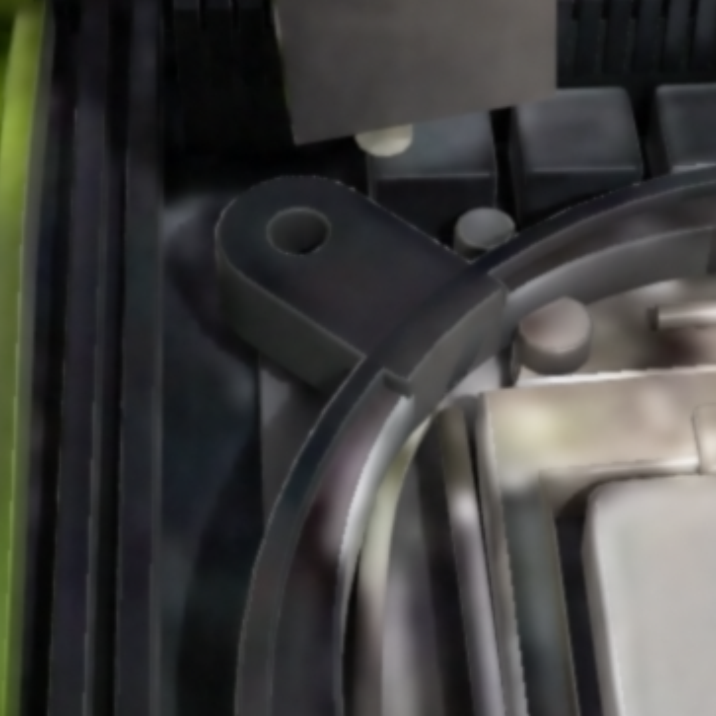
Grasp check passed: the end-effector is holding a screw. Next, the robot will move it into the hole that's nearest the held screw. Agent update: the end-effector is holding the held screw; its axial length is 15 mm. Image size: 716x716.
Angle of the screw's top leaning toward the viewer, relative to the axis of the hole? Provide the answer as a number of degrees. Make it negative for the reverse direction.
+1
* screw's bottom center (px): (384, 139)
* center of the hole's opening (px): (298, 231)
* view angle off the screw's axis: 44°
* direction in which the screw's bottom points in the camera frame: [-0.16, 0.71, 0.69]
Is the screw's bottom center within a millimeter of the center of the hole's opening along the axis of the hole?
no
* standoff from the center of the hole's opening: 10.0 mm
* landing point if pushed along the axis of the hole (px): (382, 233)
